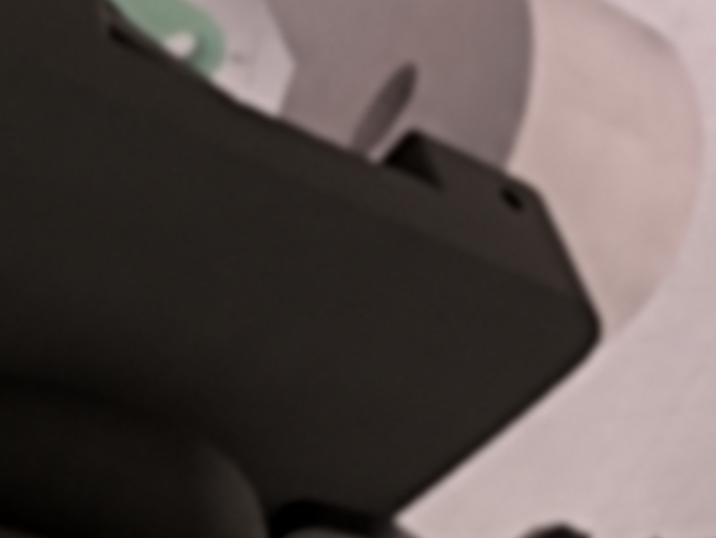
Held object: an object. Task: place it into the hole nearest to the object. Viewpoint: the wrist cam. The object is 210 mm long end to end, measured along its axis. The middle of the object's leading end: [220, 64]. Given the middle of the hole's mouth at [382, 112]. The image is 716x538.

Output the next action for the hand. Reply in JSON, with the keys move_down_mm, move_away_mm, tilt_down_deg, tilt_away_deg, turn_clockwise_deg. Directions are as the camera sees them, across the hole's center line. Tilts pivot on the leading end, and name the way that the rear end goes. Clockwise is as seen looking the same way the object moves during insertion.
{"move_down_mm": -3.0, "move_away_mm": -4.6, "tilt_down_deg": 1, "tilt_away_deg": 0, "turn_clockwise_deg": 0}
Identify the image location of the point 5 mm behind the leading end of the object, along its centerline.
[194, 53]
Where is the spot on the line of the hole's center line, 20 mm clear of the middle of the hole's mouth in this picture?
[287, 72]
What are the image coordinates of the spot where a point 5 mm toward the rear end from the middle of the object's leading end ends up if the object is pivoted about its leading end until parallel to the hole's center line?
[194, 53]
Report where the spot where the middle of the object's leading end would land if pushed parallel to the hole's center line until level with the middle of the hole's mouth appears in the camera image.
[362, 123]
